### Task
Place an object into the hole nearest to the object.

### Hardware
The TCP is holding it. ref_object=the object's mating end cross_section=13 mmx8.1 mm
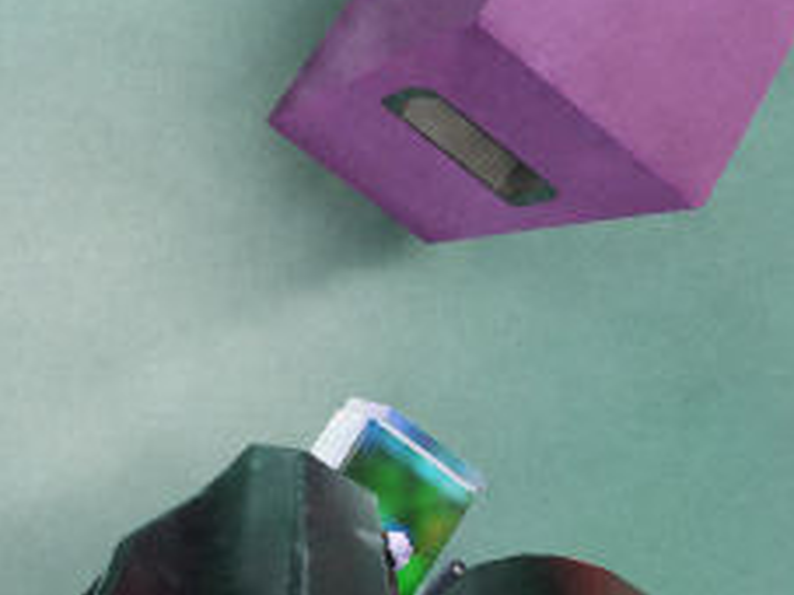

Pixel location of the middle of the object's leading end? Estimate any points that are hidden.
(420, 438)

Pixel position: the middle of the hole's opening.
(470, 148)

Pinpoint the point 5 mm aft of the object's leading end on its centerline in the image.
(388, 487)

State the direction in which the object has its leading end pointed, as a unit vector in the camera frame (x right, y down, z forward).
[0.54, -0.83, 0.15]

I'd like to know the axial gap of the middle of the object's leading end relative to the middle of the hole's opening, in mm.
24.2 mm

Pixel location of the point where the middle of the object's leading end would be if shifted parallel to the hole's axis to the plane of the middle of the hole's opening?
(560, 209)

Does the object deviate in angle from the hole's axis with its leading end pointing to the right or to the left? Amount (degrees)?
right, 1°

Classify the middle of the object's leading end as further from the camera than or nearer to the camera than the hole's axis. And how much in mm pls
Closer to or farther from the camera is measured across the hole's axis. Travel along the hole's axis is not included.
further, 1.1 mm

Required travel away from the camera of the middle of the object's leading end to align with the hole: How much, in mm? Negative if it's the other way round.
-1.1

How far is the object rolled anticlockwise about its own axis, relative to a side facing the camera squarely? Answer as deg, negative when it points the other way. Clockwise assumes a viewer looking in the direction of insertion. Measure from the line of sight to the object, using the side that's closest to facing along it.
-27

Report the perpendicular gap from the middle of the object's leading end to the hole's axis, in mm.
9.7 mm
